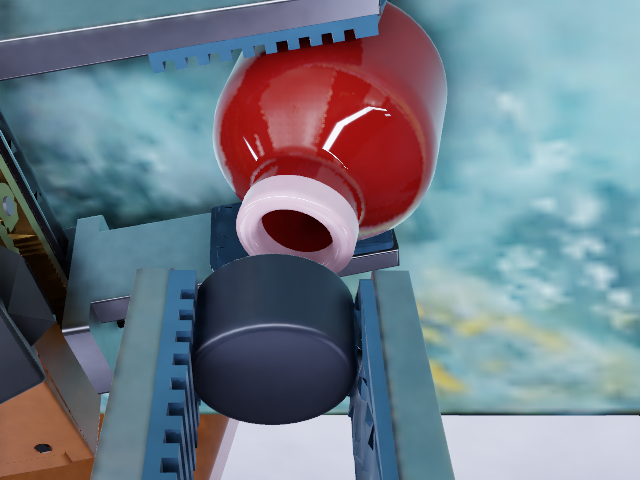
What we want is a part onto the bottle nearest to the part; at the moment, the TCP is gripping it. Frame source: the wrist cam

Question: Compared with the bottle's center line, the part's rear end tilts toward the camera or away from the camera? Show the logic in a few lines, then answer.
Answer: Leading end at [273, 310]
10 mm back along its center line: [273, 359]
If it were straight, that would be at [257, 360]
The difference has a component of 4.5 px toward the camera
At about 3.56 px/mm, that's 4.5 / 3.56 = 1.3 mm
Its rear end leans asin(1.3 / 10) = 7° that way, so its leading end points away from the camera
Final answer: Toward
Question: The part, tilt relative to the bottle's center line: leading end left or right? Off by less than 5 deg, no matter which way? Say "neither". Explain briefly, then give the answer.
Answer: Leading end at [273, 310]
10 mm back along its center line: [273, 359]
If it were straight, that would be at [257, 360]
The difference has a component of 14.5 px right
At about 6.55 px/mm, that's 14.5 / 6.55 = 2.2 mm
Its rear end leans asin(2.2 / 10) = 13° that way, so its leading end points left
Final answer: Left
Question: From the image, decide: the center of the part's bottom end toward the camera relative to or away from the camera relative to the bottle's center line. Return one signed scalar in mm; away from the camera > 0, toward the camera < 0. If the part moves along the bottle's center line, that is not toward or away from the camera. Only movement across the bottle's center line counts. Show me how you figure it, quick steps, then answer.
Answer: Leading end at [273, 310], bottle at [292, 241]
Gap along the axis ≈ 17.0 mm
Pushed straight on, it lands at [297, 235]
Its miss has a component of 7.0 px toward the camera
Scale that way ≈ 3.74 px/mm
Offset = 7.0 / 3.74 = 1.9 mm
Final answer: -1.9
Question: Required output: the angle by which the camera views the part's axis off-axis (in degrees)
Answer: 48 deg
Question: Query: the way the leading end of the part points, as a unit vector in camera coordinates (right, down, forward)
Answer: [-0.04, -0.68, 0.73]
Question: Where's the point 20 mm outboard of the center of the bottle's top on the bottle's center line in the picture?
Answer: [263, 330]
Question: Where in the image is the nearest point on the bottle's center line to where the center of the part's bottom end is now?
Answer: [268, 315]
